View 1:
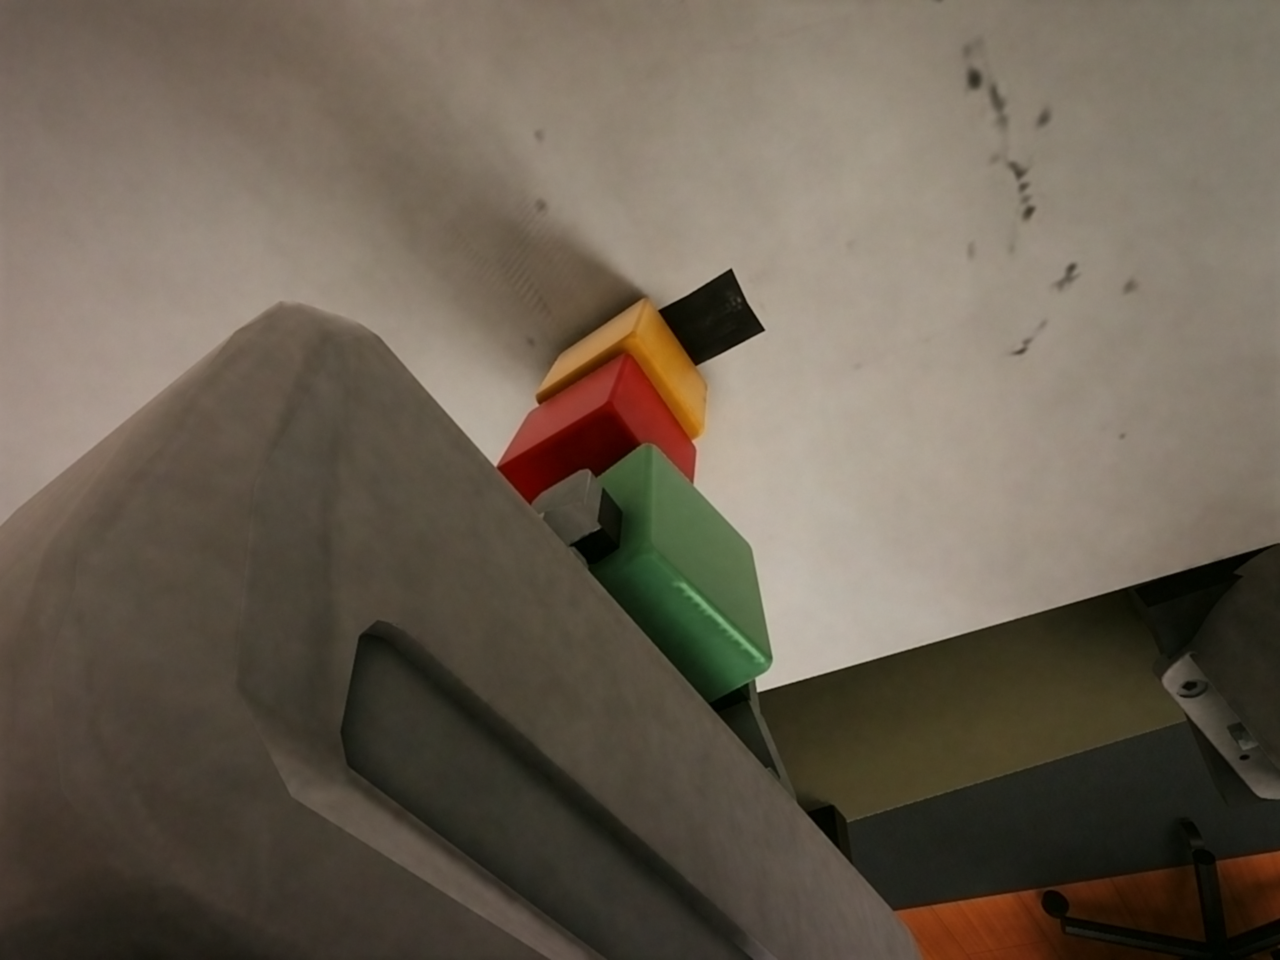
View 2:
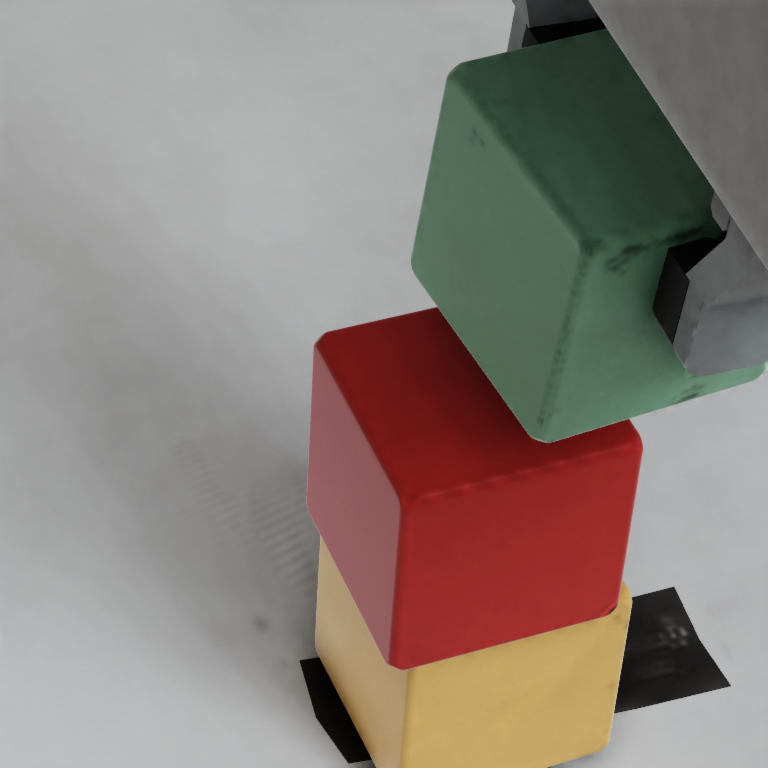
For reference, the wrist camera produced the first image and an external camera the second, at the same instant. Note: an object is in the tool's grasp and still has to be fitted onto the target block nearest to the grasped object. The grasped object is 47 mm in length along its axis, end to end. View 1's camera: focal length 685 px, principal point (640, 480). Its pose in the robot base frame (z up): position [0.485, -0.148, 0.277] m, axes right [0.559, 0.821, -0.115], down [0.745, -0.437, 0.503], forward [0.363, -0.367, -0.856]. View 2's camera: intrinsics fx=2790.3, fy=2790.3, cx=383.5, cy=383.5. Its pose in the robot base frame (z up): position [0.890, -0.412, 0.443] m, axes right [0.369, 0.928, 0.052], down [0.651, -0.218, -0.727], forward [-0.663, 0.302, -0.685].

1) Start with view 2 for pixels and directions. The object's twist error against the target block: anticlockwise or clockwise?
The twist error is anticlockwise.

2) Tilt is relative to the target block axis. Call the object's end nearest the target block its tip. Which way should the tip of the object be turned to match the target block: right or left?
Right

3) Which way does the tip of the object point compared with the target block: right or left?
Left

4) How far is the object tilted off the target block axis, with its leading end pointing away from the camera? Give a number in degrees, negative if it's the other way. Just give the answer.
2

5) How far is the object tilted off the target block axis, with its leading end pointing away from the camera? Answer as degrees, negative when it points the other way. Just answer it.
2

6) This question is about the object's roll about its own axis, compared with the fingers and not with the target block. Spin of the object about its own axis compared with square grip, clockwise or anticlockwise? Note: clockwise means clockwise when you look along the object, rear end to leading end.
Anticlockwise
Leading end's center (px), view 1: (639, 537)
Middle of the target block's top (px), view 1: (591, 495)
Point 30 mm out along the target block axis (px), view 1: (572, 551)
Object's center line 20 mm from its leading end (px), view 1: (638, 582)
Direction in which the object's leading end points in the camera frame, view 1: [0.02, -0.53, 0.85]
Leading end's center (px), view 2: (584, 324)
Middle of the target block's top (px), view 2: (476, 385)
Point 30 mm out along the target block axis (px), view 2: (489, 260)
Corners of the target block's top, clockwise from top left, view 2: (310, 331), (543, 278), (648, 441), (404, 502)
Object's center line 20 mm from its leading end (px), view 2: (605, 241)
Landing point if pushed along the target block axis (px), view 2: (572, 406)
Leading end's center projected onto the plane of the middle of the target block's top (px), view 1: (647, 500)

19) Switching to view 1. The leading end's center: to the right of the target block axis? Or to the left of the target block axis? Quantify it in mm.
18 mm right

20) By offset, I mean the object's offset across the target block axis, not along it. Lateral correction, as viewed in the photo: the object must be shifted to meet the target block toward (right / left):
Left
